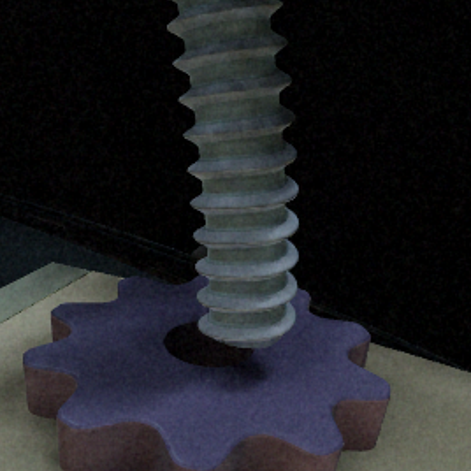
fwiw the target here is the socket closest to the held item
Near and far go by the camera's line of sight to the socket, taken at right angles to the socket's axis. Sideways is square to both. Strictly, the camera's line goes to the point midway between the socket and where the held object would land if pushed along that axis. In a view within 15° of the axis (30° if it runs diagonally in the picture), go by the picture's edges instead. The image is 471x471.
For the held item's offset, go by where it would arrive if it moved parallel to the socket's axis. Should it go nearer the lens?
No

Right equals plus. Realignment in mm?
-4.2 mm

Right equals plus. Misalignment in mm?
4.2 mm

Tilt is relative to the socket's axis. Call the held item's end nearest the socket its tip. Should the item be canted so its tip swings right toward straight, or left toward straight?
Left

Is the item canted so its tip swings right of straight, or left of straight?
Right

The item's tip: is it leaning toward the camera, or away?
away

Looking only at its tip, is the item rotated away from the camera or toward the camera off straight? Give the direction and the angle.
Away from the camera, 3°

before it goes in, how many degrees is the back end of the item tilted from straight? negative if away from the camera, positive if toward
+3°
